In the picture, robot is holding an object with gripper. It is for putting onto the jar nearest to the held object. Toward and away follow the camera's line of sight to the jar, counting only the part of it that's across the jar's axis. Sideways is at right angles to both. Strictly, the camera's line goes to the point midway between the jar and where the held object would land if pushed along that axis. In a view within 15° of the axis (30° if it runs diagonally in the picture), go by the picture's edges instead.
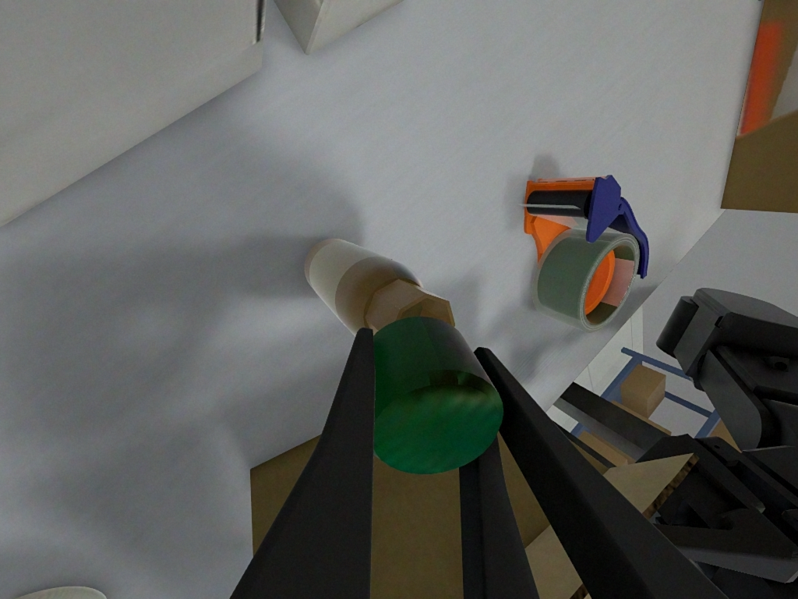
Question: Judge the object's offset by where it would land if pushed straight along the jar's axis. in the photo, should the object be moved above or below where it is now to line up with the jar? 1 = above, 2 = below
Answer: 1

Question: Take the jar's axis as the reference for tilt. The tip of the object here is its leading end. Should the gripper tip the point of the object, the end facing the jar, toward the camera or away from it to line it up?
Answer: Toward the camera

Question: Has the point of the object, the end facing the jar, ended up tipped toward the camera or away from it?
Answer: Away from it

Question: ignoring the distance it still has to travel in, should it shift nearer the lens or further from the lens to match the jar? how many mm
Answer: further from the lens, 4.9 mm

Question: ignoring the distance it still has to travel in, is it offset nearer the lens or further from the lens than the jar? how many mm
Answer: nearer the lens, 4.9 mm

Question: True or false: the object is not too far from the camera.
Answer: True

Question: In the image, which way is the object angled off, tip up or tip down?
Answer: Tip up
